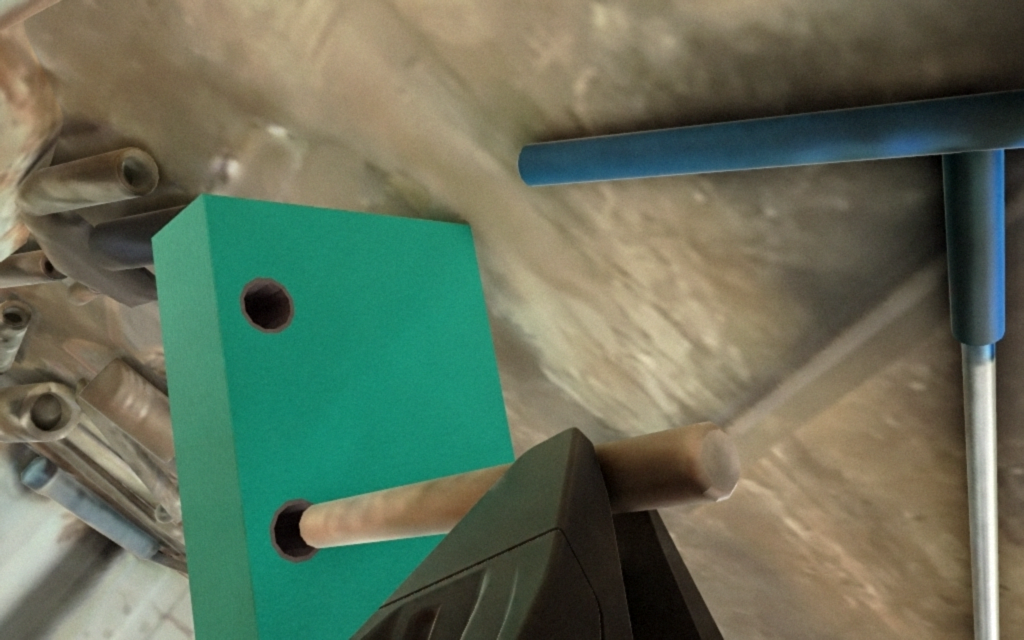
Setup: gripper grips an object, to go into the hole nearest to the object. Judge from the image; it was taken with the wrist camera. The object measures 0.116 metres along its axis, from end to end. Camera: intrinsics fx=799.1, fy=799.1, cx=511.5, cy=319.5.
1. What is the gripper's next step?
Swing the object's rear end 5.8° further from the camera, pivoting on its leading end. Shift the object 8.0 mm further from the camera. Then push it straight in.
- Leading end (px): (317, 525)
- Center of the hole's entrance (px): (298, 530)
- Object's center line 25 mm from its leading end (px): (369, 517)
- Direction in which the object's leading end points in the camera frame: [-0.61, 0.26, 0.74]
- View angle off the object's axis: 25.0°
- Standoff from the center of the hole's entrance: 22.8 mm
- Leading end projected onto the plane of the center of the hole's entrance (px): (269, 534)
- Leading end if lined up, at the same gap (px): (346, 521)
